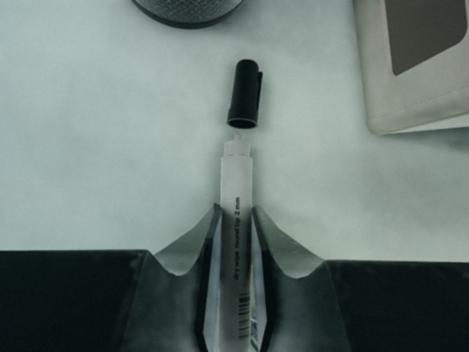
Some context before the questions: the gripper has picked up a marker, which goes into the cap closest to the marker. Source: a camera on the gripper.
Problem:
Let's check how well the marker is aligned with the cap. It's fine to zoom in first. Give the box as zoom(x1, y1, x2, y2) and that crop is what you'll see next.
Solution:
zoom(140, 70, 300, 230)
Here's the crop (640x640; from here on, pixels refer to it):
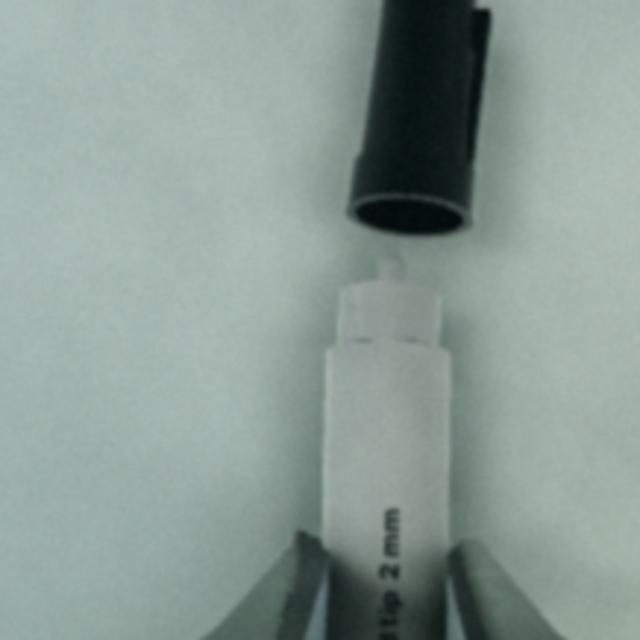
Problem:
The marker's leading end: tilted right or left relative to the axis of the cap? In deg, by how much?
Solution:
Left, 4.2 degrees
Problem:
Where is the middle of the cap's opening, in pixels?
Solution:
[409, 217]
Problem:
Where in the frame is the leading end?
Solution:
[392, 255]
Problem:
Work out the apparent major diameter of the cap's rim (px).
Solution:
108 px
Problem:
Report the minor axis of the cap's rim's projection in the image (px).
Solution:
36 px
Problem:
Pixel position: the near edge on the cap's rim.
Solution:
[411, 198]
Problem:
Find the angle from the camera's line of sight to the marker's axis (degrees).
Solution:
72.6 degrees
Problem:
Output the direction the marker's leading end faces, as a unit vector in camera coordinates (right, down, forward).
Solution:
[0.02, -0.99, 0.16]
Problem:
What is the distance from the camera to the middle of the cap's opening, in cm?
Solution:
15.1 cm
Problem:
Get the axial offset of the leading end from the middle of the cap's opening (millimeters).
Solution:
5 mm
